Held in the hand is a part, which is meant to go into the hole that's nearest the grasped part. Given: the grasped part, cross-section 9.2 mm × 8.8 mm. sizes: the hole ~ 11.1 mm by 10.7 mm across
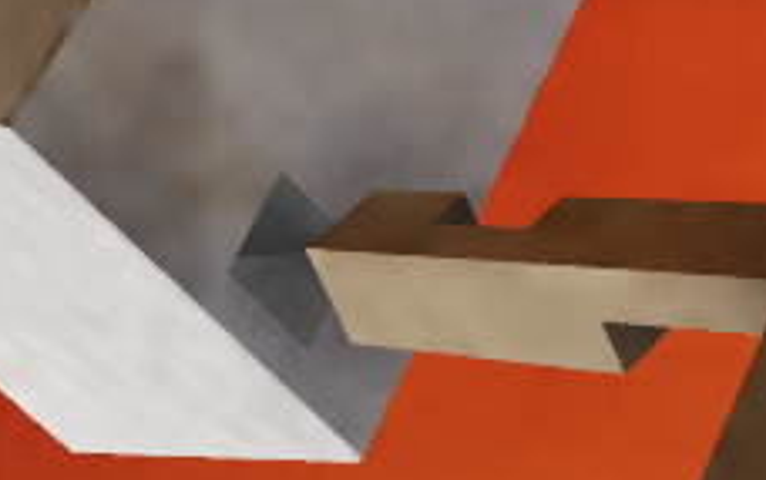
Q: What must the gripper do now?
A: Swing the part's rear end 5 degrees toward the top of the picture and 3 degrees away from the viewer, pivoting on its leading end. Roll it 20 degrees anticlockwise, as seen from its rear end. Move the part 0.8 mm toward the top of the picture. Then guide it straight in.
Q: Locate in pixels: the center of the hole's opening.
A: (295, 260)
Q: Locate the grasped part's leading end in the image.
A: (363, 265)
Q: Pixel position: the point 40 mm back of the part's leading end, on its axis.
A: (735, 293)
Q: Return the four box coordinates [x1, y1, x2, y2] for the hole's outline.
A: [226, 170, 360, 350]
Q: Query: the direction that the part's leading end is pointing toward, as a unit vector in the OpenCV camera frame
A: [-0.62, 0.08, 0.78]
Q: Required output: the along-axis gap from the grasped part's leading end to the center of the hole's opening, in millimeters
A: 8.7 mm
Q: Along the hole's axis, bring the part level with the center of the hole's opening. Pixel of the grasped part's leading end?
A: (294, 269)
